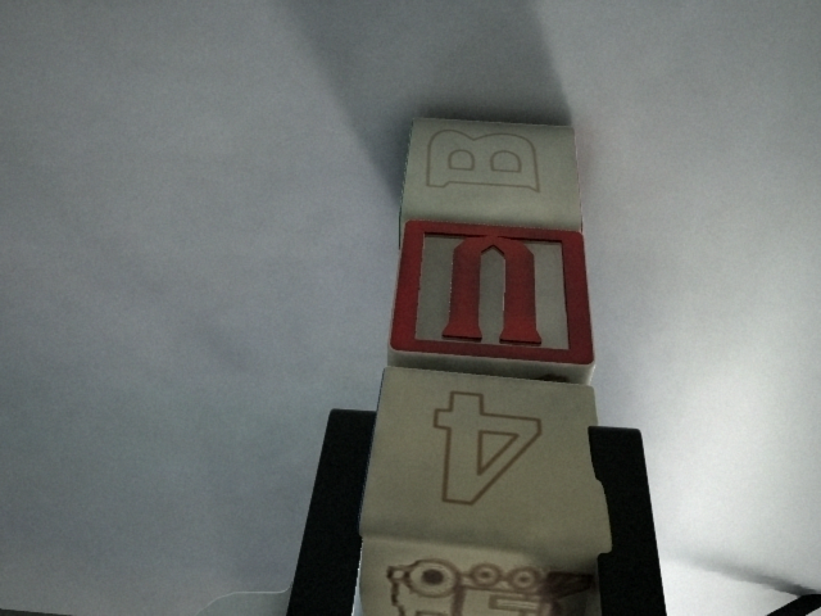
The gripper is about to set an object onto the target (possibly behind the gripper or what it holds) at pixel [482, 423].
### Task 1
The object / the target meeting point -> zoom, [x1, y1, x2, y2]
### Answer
[340, 166, 790, 616]
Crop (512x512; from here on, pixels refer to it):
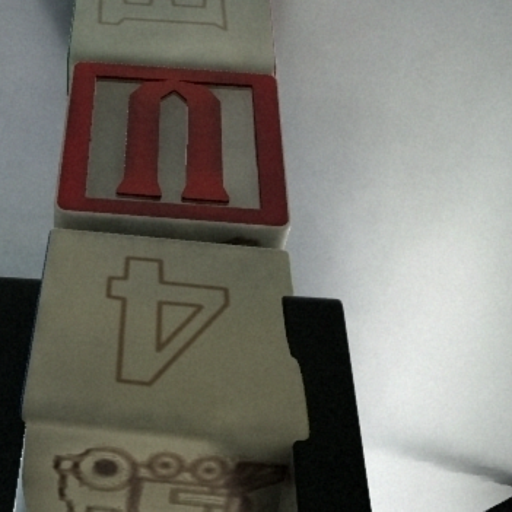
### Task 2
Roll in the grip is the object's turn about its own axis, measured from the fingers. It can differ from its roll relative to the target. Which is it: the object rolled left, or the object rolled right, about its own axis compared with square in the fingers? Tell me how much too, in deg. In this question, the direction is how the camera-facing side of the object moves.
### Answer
Right, 2.0°
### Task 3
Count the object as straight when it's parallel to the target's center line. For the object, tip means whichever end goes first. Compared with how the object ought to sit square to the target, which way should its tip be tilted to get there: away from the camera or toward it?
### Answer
Toward it
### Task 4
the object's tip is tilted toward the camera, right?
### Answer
no
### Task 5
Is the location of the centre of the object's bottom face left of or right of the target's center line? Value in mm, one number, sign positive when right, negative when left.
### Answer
0
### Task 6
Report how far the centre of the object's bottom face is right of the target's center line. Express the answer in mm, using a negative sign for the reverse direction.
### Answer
0
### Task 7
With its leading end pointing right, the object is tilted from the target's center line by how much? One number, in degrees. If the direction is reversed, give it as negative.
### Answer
+0.2
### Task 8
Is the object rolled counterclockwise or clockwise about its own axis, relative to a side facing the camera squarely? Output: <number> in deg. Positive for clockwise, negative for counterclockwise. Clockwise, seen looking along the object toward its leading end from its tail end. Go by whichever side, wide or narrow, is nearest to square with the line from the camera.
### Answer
+4.2
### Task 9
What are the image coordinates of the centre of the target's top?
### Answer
(161, 292)
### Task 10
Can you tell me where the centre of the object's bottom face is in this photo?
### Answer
(158, 309)
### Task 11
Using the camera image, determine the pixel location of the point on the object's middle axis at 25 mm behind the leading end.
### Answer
(152, 472)
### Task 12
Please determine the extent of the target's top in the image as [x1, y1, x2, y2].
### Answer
[51, 210, 293, 362]
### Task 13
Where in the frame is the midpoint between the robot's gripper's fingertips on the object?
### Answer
(158, 333)
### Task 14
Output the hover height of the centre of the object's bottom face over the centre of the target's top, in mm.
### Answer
3 mm
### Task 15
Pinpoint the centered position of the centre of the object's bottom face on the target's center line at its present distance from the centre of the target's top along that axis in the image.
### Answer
(161, 309)
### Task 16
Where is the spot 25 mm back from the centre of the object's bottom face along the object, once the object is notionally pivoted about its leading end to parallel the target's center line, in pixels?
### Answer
(153, 486)
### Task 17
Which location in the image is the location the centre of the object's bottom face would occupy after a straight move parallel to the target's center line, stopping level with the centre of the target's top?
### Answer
(158, 291)
